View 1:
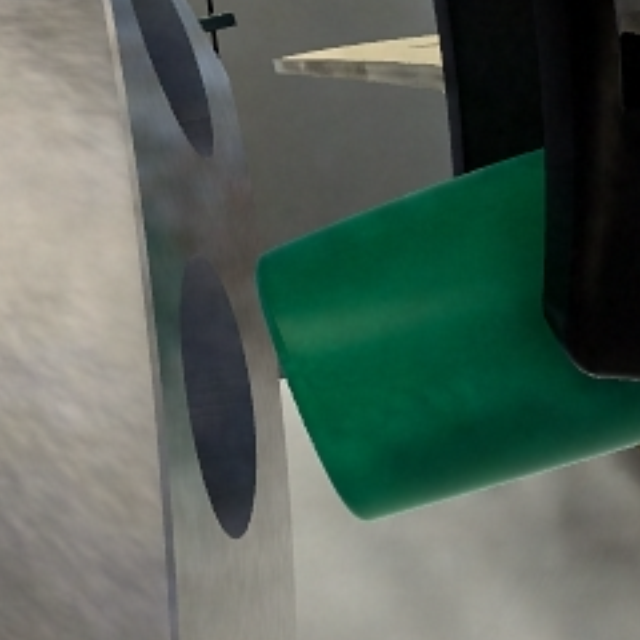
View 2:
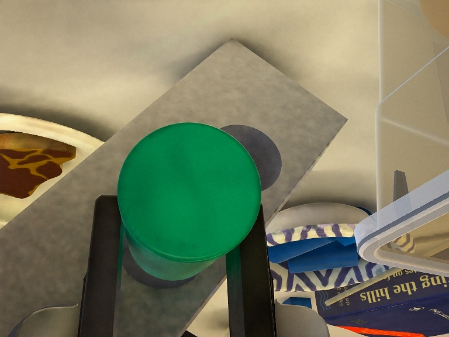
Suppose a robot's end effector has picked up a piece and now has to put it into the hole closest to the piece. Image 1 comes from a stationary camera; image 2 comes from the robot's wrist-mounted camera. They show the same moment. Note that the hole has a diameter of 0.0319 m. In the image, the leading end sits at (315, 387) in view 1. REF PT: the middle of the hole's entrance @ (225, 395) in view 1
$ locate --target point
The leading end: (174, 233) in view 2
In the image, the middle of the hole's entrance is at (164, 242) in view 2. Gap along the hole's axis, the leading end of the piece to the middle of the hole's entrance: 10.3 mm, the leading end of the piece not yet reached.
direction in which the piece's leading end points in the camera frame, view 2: [-0.16, 0.28, 0.95]
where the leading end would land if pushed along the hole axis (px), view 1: (221, 397)
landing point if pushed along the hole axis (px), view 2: (170, 245)
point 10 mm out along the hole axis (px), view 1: (314, 386)
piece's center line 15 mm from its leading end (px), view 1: (448, 340)
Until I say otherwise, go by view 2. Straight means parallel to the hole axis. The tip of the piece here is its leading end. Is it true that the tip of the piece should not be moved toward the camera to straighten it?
No
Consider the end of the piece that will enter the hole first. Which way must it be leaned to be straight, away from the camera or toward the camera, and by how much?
Toward the camera, 15°
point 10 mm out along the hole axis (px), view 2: (167, 231)
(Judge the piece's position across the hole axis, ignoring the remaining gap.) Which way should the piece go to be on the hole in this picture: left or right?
left
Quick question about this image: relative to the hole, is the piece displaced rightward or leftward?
It's displaced rightward.
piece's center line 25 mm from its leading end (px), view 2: (179, 220)
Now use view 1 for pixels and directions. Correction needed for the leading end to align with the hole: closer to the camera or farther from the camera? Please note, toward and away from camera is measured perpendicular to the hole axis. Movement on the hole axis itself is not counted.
farther
